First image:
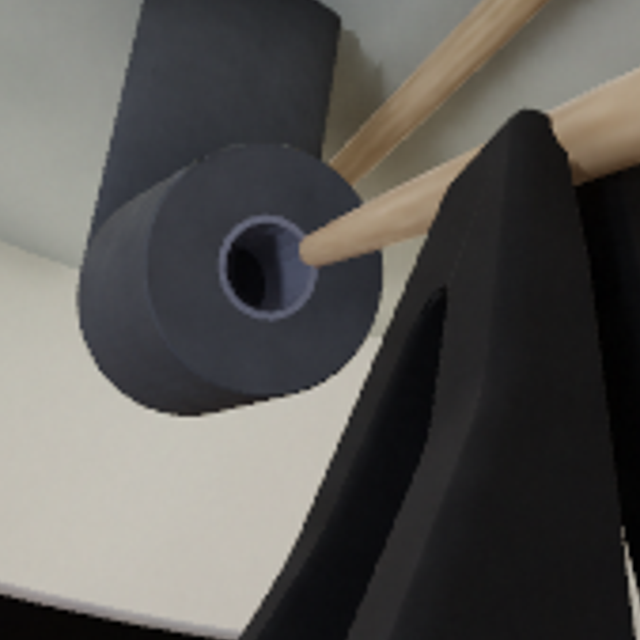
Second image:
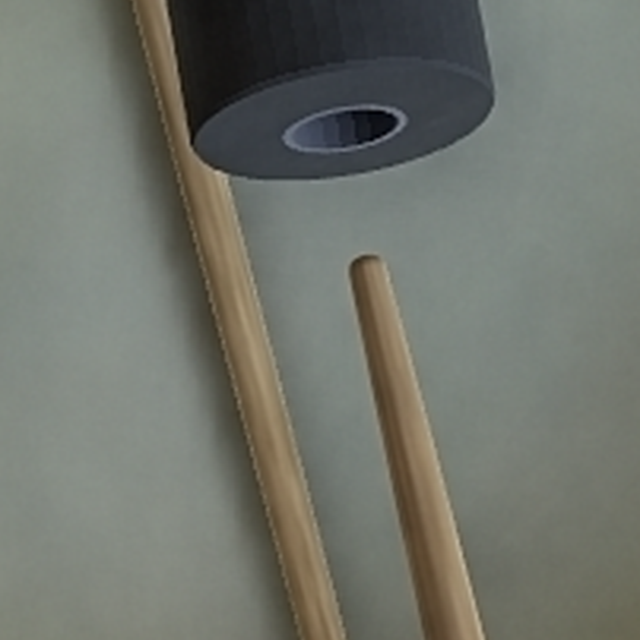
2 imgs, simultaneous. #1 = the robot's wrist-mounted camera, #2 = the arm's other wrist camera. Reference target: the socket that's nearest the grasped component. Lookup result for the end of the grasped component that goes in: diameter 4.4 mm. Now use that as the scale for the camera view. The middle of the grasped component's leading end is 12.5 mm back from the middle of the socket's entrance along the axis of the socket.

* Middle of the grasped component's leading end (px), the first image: [311, 251]
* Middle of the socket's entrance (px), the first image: [268, 267]
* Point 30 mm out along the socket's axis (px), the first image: [371, 225]
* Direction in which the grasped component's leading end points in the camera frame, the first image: [-0.40, 0.26, 0.88]
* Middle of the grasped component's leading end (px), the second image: [364, 256]
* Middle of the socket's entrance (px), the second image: [345, 130]
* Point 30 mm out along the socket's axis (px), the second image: [399, 433]
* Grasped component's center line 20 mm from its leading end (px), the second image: [411, 456]
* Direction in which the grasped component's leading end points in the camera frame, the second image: [-0.23, -0.97, 0.09]
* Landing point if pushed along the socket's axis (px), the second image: [341, 130]
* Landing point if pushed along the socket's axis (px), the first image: [271, 268]

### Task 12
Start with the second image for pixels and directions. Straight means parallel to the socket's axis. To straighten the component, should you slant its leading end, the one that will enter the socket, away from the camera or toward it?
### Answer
toward

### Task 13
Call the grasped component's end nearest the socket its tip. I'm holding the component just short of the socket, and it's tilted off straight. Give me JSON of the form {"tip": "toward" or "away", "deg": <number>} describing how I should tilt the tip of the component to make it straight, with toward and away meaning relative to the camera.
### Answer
{"tip": "toward", "deg": 3}
